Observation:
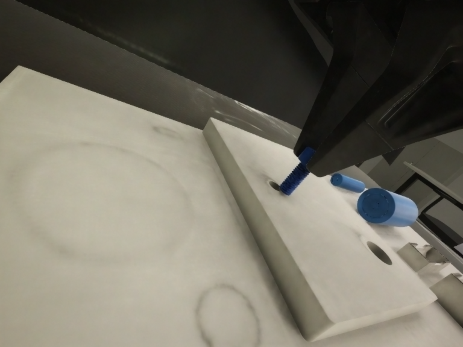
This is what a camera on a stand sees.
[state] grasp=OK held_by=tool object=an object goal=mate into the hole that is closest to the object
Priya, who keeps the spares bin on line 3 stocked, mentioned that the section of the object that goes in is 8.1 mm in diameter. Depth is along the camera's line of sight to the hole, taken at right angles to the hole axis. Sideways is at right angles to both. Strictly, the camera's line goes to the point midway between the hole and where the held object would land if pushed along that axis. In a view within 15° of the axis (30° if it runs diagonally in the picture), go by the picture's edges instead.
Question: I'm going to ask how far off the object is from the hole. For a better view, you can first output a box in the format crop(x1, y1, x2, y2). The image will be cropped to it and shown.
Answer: crop(230, 130, 330, 230)
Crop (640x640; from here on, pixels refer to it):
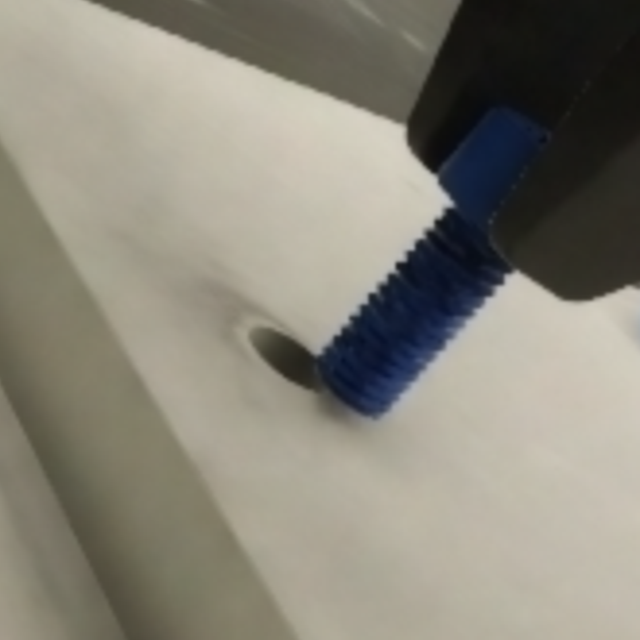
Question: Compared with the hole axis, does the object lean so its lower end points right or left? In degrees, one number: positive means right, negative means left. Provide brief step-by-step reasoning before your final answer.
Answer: Lower end at (347, 389)
10 mm back along its center line: (418, 308)
If it were straight, that would be at (413, 306)
The difference has a component of 4.7 px right
At about 11.62 px/mm, that's 4.7 / 11.62 = 0.4 mm
Its back end leans asin(0.4 / 10) = 2° that way, so its lower end points left
Answer: -2
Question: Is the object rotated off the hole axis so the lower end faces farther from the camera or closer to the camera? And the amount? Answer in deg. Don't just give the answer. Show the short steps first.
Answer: If it were straight, the object would be seen about 69° from end-on
It's seen about 72° from end-on
Its back end leans 72 - 69 = 3° farther from the camera, so its lower end points closer to the camera
Answer: closer, 3°
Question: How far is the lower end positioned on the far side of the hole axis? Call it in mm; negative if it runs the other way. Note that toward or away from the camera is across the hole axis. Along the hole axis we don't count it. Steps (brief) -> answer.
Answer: Lower end at (347, 389), hole at (291, 357)
Gap along the axis ≈ 1.5 mm
Pushed straight in, it lands at (337, 401)
Its miss has a component of 6.5 px closer to the camera
Scale that way ≈ 4.05 px/mm
Offset = 6.5 / 4.05 = 1.6 mm
Answer: -1.6
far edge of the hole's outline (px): (302, 344)
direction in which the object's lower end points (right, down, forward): [-0.54, 0.75, 0.39]
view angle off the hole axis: 68°
